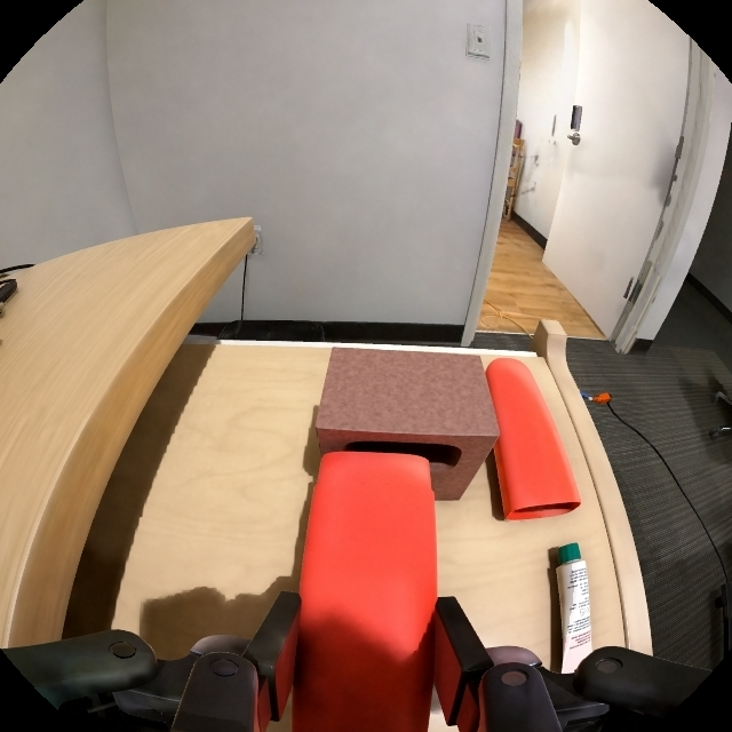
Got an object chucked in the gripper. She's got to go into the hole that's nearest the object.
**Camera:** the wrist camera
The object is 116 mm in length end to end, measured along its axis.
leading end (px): (375, 465)
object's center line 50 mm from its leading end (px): (367, 597)
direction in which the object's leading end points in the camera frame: [0.06, -0.62, 0.78]
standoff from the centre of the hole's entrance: 4 mm
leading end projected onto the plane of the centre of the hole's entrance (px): (375, 456)
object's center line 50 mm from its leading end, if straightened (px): (366, 598)

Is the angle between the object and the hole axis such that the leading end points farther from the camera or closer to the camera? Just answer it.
farther

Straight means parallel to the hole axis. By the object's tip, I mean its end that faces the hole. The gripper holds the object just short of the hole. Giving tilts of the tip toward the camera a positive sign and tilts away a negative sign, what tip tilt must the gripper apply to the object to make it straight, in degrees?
+5°

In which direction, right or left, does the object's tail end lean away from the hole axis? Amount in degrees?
right, 1 degree

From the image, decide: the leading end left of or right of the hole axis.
left

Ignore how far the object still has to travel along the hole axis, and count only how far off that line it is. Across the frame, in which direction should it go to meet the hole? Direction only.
right
